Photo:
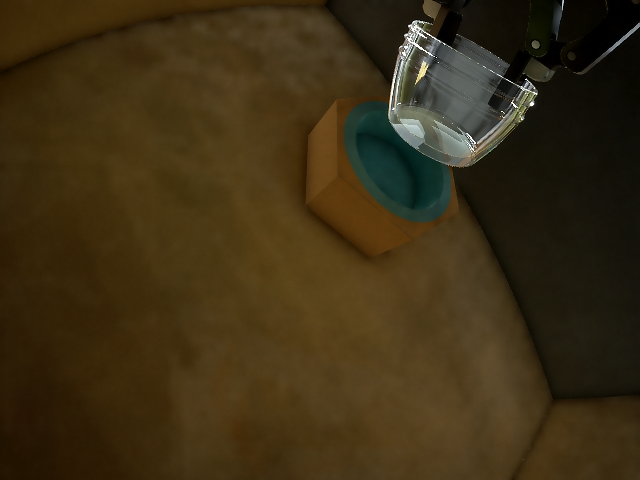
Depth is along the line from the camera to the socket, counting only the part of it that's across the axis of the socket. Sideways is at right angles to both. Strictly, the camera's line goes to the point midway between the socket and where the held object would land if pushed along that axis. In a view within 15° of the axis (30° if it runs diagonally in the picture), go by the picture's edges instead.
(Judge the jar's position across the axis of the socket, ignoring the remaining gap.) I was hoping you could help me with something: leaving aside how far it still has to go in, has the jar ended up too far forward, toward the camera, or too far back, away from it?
back
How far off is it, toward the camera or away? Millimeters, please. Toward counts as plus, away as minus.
-1.9 mm
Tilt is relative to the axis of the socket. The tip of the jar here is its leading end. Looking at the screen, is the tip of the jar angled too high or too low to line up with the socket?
Too low
